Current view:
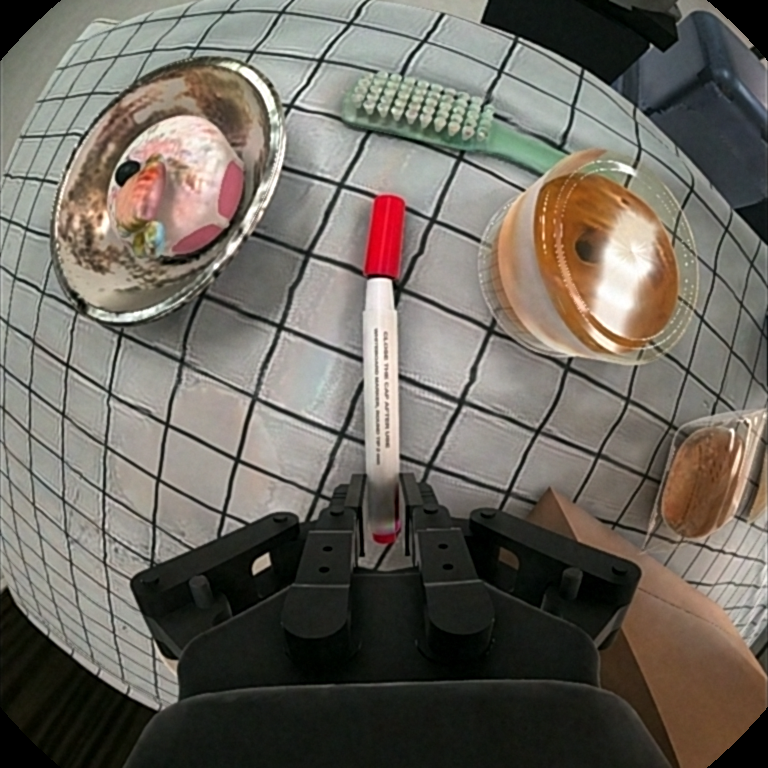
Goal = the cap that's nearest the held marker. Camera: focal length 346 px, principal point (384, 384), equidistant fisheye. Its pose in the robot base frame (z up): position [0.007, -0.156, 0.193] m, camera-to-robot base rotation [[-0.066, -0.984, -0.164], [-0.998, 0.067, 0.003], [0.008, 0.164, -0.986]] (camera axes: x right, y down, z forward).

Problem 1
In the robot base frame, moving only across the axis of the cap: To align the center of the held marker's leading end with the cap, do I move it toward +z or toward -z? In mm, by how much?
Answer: Can't tell exactly from this view: probably between 4 mm -z and 10 mm +z. A closer look or another angle would help.

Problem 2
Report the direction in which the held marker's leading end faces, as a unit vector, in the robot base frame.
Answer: [0.99, -0.05, -0.12]

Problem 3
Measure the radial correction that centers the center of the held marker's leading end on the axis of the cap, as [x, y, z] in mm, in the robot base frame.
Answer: [-0.1, -0.4, -1.6]

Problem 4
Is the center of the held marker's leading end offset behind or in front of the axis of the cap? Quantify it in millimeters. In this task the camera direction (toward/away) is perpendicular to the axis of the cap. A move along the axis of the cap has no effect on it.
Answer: Unclear from this view: somewhere between 13 mm in front and 1 mm behind. A closer look or another angle would help.

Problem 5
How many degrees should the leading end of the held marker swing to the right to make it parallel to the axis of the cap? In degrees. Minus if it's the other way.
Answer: 7

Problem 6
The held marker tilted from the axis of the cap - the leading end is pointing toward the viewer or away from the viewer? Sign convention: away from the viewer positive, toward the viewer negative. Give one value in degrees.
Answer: 7

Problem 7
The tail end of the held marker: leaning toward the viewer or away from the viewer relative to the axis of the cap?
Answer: Toward

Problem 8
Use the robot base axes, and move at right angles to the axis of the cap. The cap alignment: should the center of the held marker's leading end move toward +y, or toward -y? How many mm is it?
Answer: 0 mm

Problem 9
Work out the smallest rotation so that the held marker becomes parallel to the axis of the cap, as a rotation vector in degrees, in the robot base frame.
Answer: [-1, -7, -7]

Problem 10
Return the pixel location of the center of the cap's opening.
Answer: (380, 276)

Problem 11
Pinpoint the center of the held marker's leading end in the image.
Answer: (379, 280)

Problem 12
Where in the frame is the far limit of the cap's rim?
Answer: (380, 278)

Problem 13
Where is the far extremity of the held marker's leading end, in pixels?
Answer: (379, 283)

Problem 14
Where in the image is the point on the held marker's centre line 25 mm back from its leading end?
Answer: (380, 336)

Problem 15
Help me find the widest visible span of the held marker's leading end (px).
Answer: 25

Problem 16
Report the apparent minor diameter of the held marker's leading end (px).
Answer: 6

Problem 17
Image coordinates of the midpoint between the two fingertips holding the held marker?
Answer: (383, 499)

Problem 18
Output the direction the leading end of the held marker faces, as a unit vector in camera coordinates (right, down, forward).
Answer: [-0.02, -1.00, -0.04]

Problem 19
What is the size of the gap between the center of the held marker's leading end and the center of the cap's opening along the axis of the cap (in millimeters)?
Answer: 2

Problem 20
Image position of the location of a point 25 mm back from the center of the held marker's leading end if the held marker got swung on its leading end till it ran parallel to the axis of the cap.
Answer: (373, 336)

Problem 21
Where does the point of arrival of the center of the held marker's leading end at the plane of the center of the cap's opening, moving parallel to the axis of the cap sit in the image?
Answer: (379, 276)

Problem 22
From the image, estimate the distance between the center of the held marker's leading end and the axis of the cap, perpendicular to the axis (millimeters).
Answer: 2
